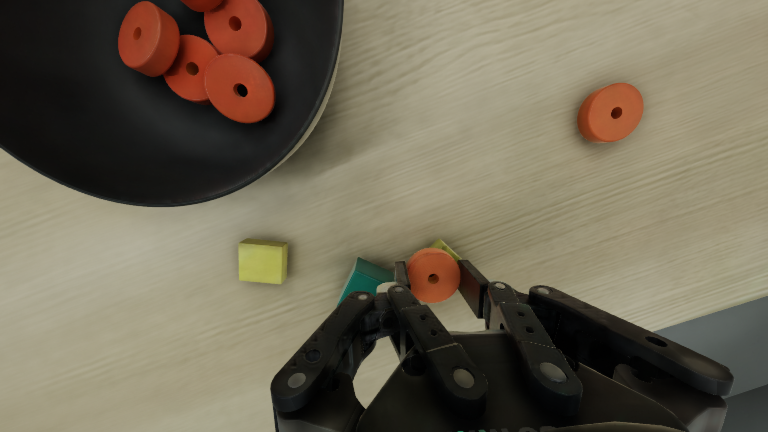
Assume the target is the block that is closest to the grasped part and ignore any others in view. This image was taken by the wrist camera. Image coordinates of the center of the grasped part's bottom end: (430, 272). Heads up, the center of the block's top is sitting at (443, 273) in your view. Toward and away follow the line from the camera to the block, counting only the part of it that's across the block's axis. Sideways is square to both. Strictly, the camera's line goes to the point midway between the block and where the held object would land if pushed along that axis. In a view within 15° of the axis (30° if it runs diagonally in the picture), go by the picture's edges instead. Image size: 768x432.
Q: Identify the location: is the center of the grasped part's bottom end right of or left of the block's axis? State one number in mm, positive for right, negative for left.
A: -7.9
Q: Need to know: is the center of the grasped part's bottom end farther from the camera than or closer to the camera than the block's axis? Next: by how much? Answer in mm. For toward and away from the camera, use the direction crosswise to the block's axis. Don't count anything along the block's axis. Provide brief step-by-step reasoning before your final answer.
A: Leading end at (430, 272), block at (443, 273)
Gap along the axis ≈ 3.6 mm
Pushed straight on, it lands at (429, 269)
Its miss has a component of 9.6 px closer to the camera
Scale that way ≈ 1.26 px/mm
Offset = 9.6 / 1.26 = 7.6 mm
So: Closer, 7.6 mm
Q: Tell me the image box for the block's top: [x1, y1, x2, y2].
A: [413, 244, 474, 300]
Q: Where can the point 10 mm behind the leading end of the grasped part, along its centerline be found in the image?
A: (433, 278)
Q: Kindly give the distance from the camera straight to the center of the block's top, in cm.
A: 18.2 cm
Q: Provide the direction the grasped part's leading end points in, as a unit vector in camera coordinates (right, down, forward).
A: [-0.02, -0.19, 0.98]
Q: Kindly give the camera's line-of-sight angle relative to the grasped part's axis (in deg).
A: 27°
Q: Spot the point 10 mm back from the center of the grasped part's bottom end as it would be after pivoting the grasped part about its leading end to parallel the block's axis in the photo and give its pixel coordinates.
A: (433, 278)
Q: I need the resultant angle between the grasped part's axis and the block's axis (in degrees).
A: 1°
